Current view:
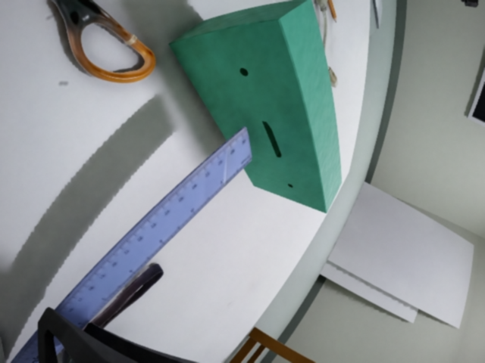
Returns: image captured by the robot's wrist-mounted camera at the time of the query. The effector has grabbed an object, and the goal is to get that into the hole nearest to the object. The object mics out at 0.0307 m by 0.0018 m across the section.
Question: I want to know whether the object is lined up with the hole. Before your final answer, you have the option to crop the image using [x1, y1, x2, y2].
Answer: [70, 20, 350, 300]
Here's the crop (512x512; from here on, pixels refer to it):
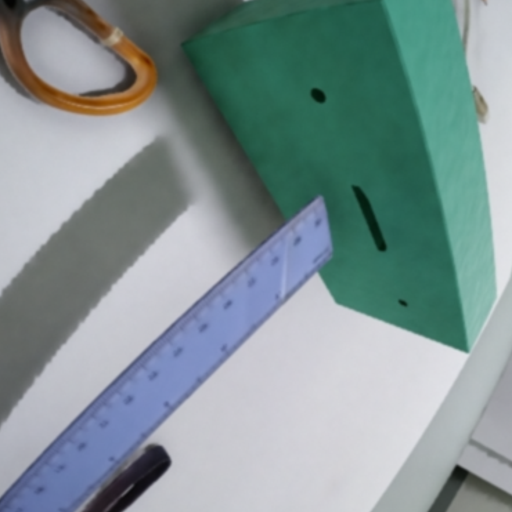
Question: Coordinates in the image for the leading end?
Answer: (328, 225)
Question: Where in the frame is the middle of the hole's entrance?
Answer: (371, 221)
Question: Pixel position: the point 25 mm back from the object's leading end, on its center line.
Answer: (278, 271)
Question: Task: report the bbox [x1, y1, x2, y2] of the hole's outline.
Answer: [352, 185, 386, 251]
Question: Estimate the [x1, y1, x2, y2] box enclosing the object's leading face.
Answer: [321, 192, 334, 253]
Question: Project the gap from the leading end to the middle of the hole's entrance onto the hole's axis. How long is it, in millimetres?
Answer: 12 mm
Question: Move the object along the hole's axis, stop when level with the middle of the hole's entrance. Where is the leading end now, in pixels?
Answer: (347, 201)
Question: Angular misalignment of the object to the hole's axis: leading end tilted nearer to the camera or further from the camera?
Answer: further
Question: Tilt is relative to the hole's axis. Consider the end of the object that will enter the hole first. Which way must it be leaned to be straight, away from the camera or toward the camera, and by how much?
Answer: Toward the camera, 2°
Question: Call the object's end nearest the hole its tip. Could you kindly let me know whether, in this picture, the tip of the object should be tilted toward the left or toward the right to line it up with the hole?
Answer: The tip should be tilted toward the left.
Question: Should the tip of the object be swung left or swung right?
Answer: It should be swung left.
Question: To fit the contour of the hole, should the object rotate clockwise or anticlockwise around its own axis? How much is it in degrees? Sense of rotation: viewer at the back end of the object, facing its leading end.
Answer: anticlockwise, 11°
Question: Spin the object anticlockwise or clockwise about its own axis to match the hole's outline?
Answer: anticlockwise
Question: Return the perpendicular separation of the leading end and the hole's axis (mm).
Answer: 11 mm
